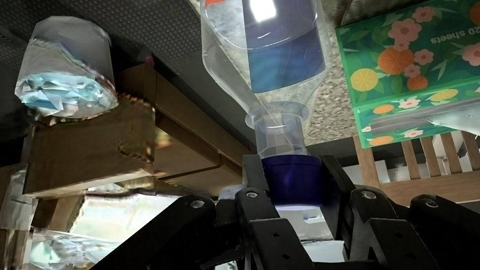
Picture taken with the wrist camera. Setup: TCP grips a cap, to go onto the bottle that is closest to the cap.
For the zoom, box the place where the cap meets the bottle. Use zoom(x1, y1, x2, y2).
zoom(240, 110, 360, 230)
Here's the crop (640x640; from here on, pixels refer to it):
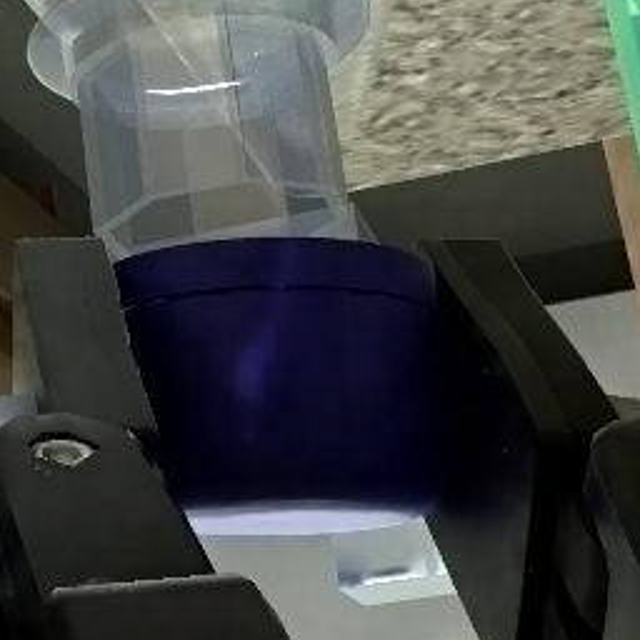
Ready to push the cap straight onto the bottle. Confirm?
Not yet. Swing the cap's rear end 5° right and 5° closer to the camera, pivoting on its leading end. Move the cap 2.8 mm left and 7.3 mm farther from the camera. Then push it straight on.
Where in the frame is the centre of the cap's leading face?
[261, 278]
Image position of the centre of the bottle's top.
[222, 225]
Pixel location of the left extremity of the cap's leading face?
[93, 285]
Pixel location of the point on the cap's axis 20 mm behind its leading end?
[272, 513]
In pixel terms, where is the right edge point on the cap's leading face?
[434, 272]
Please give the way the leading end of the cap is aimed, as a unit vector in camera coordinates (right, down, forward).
[0.00, -0.95, 0.31]
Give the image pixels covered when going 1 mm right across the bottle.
11.0
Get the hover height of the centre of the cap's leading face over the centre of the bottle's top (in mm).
7.9 mm
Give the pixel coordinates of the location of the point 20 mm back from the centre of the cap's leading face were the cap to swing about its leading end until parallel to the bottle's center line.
[294, 509]
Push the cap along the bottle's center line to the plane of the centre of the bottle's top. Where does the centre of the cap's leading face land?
[249, 193]
